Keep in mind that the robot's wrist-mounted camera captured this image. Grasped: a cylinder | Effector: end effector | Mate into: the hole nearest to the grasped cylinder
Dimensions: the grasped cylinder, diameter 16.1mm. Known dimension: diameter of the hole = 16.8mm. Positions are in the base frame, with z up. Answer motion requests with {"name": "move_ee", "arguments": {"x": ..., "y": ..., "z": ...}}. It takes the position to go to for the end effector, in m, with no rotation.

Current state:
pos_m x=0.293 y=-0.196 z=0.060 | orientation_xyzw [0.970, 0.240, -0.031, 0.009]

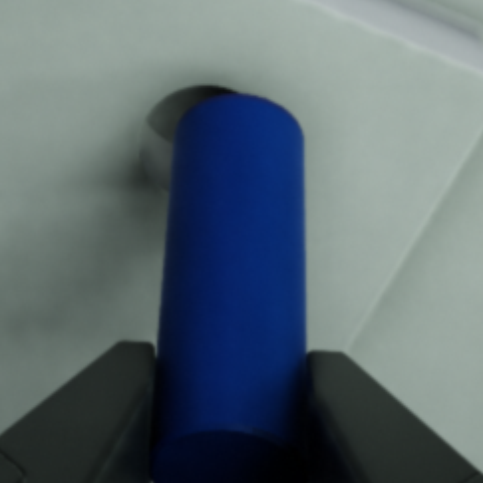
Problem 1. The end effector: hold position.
{"name": "move_ee", "arguments": {"x": 0.293, "y": -0.196, "z": 0.060}}

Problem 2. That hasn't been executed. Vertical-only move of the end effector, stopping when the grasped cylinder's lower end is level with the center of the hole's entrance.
{"name": "move_ee", "arguments": {"x": 0.293, "y": -0.196, "z": 0.055}}
